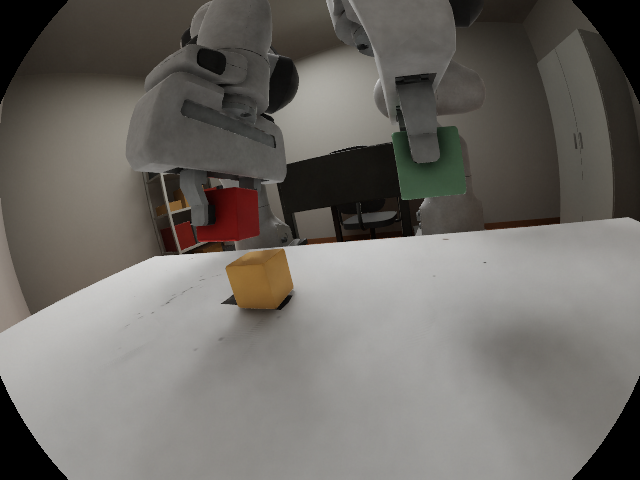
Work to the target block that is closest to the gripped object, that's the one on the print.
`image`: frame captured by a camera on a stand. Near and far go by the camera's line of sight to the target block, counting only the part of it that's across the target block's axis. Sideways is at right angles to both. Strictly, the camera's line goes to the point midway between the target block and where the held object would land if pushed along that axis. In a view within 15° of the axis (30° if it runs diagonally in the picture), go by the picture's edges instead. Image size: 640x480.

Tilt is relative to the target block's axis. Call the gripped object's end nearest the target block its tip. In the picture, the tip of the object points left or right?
left

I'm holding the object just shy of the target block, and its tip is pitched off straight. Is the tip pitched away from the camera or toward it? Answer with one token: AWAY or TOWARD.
TOWARD

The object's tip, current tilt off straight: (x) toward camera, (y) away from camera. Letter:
x

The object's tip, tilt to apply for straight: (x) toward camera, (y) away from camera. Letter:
y

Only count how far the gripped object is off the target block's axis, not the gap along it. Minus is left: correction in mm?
20.0 mm
